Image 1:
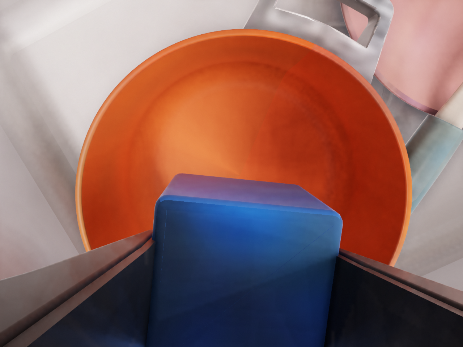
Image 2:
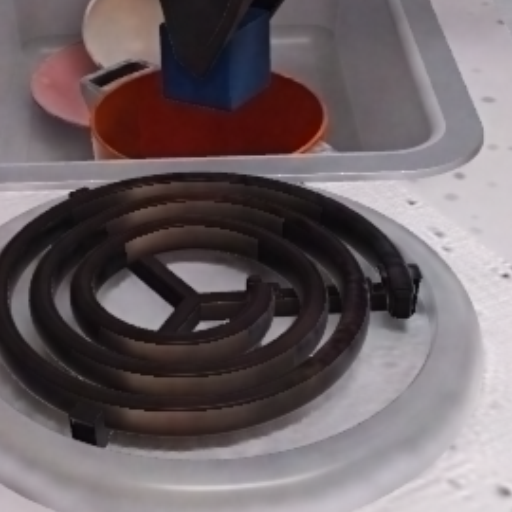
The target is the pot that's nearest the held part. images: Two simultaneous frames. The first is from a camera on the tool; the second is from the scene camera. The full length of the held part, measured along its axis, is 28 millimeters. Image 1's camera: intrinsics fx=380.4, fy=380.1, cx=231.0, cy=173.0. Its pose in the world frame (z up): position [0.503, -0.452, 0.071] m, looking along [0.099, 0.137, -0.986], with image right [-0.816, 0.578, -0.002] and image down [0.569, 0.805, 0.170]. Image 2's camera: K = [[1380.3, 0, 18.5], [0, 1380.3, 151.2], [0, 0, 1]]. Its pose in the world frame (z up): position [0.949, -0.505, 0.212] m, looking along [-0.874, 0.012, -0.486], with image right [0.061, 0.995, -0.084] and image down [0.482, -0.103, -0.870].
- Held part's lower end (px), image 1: (231, 240)
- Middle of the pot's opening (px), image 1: (243, 205)
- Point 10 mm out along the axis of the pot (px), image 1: (244, 216)
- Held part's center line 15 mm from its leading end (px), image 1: (236, 264)
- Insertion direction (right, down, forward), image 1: [0.00, -0.17, 0.99]
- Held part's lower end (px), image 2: (216, 92)
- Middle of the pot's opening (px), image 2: (207, 114)
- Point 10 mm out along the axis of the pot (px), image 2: (206, 89)
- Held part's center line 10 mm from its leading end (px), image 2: (216, 66)
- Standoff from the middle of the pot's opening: 11.0 mm
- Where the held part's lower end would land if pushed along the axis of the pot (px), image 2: (217, 120)
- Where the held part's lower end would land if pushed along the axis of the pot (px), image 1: (231, 225)
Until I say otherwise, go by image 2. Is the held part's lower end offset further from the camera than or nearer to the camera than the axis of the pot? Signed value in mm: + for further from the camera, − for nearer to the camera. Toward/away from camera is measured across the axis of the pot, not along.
-4.8
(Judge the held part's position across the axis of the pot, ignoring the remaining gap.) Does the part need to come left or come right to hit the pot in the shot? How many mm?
Left, 3.5 mm
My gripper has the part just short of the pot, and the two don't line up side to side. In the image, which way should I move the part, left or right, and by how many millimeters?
Left, 3.5 mm
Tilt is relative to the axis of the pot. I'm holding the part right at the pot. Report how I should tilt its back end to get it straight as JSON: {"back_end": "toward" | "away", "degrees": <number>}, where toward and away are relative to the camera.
{"back_end": "toward", "degrees": 3.8}
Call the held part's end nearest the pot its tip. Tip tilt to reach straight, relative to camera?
3.8° away from the camera.
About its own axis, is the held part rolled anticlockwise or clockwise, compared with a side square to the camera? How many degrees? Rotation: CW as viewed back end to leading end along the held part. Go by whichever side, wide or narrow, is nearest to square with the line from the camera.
31.7° clockwise
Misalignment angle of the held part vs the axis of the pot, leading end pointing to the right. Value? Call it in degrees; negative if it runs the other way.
0.8
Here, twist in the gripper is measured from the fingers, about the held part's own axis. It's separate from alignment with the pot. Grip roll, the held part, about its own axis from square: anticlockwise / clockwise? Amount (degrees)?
0.2° clockwise
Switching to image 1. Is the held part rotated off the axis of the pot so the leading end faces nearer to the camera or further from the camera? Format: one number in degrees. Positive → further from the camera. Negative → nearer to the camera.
2.2
